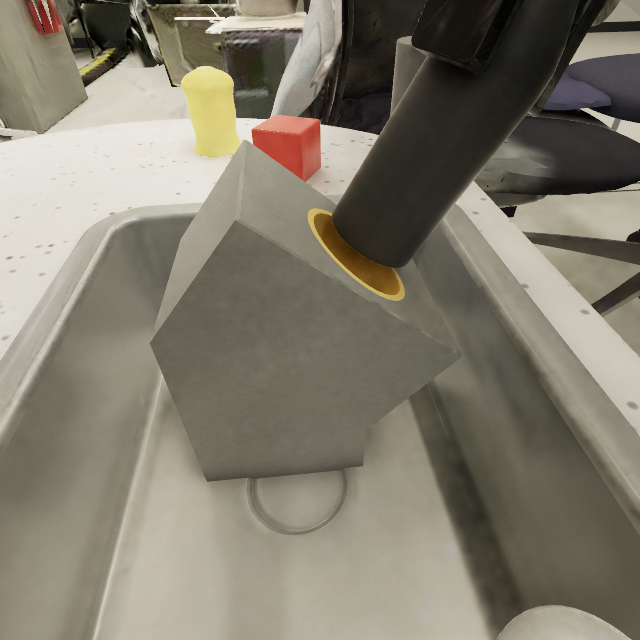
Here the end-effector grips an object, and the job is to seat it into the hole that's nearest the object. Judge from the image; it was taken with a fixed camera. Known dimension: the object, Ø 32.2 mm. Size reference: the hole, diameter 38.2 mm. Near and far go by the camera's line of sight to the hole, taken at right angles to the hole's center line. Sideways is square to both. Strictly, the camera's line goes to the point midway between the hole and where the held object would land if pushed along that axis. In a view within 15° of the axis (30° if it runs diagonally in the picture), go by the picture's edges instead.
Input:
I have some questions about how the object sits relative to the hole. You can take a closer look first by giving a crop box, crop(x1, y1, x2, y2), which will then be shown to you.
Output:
crop(150, 20, 540, 410)
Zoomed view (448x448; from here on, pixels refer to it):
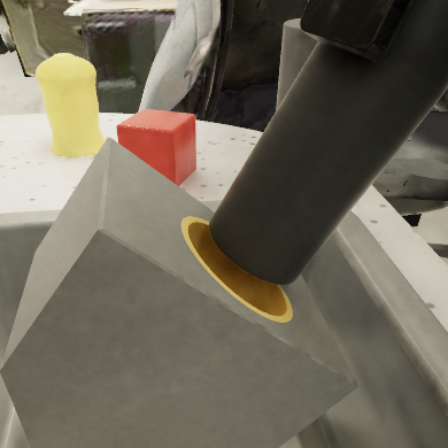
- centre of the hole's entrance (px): [239, 267]
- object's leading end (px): [251, 251]
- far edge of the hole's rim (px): [251, 254]
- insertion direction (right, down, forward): [-0.62, 0.64, 0.46]
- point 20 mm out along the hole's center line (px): [287, 215]
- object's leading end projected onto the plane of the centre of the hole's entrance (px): [245, 258]
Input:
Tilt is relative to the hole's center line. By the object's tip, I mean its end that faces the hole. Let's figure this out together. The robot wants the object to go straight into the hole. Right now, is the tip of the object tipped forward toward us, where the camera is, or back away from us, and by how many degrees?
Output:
Back away from us, 8 degrees.
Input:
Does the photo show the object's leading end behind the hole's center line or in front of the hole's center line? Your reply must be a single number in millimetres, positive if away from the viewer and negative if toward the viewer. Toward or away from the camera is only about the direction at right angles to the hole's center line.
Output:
11
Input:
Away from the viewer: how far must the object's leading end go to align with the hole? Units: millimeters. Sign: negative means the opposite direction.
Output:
-11
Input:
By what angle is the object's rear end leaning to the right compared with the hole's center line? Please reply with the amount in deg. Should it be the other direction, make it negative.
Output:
-7
